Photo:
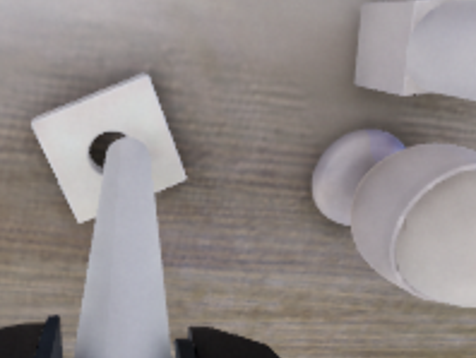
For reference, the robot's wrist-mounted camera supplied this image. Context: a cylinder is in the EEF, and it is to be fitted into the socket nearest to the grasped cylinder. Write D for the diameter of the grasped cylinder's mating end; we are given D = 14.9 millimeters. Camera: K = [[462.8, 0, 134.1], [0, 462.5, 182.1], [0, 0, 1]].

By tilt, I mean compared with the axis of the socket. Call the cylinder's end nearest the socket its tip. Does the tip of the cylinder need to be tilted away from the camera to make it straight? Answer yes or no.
yes
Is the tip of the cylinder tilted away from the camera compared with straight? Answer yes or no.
no
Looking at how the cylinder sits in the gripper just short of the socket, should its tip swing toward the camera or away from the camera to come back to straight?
Its tip should swing 2.1° away from the camera.
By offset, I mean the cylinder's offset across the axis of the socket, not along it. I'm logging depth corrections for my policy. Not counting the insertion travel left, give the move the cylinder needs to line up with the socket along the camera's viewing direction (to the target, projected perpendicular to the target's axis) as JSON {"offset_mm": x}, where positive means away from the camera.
{"offset_mm": 2.1}
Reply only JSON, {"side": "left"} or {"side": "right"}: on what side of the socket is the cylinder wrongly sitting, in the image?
{"side": "right"}
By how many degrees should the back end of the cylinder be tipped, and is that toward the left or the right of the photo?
7.3°, toward the right.
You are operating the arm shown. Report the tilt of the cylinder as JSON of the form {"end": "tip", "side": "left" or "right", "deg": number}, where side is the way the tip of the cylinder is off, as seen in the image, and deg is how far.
{"end": "tip", "side": "right", "deg": 7.3}
